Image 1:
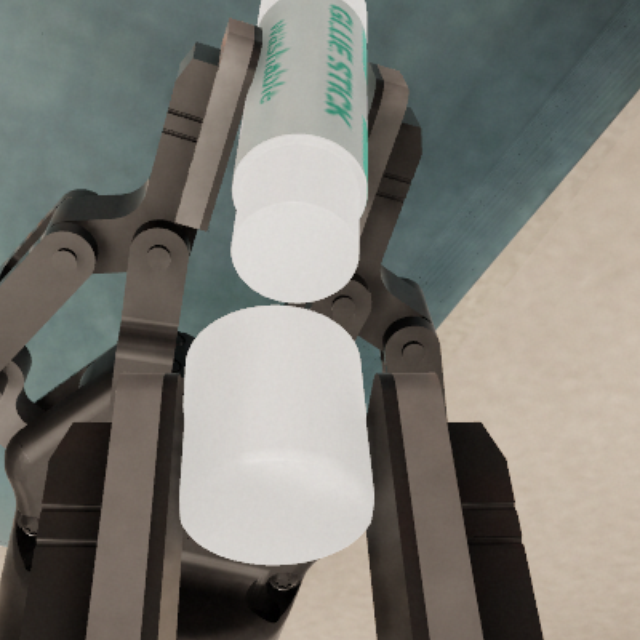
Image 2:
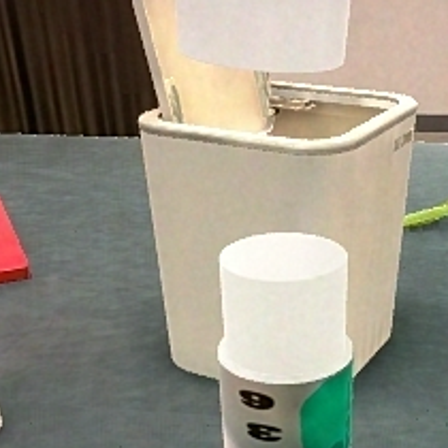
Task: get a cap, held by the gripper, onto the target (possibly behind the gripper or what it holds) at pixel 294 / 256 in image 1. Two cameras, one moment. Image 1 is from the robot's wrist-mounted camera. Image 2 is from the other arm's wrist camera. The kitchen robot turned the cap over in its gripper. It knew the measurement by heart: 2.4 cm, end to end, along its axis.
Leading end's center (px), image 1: (273, 367)
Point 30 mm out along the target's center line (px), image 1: (284, 396)
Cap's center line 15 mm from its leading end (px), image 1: (275, 456)
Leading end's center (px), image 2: (260, 55)
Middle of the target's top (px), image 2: (283, 254)
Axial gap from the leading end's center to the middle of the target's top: 28.3 mm
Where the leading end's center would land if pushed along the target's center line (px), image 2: (266, 247)
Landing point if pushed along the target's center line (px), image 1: (284, 236)

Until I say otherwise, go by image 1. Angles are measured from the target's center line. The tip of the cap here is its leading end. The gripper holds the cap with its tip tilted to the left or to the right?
The tip is tilted to the left.

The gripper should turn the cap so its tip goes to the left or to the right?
So the tip goes to the right.

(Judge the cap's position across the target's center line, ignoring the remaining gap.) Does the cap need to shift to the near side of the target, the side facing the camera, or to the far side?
far

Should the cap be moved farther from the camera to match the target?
Yes

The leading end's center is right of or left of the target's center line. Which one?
Left

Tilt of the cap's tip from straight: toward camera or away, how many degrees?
Toward, 2°

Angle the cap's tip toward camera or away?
away

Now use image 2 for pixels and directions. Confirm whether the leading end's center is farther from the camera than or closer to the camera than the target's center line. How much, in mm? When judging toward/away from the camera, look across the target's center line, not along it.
3.1 mm farther

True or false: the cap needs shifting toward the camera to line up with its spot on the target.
True
